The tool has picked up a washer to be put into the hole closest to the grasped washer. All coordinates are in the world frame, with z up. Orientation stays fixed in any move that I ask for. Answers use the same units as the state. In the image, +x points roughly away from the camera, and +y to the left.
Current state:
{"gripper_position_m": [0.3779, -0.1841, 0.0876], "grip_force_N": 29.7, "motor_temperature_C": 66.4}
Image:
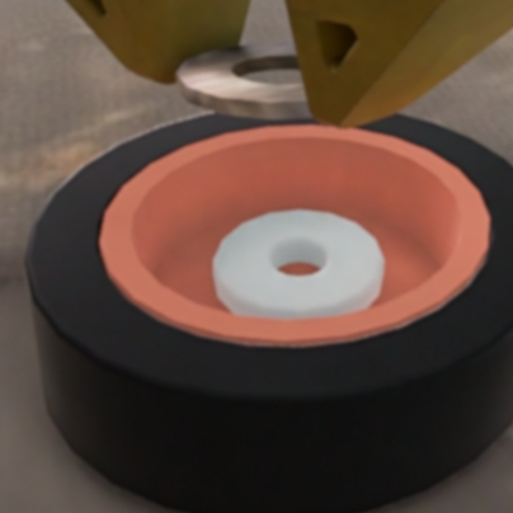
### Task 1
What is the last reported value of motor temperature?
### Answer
66.4 C
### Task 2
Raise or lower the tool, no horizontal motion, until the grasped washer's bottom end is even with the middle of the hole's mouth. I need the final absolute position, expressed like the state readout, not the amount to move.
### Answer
[0.3779, -0.1841, 0.0662]
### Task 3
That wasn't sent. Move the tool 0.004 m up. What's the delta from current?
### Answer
[0.0000, 0.0000, 0.0040]
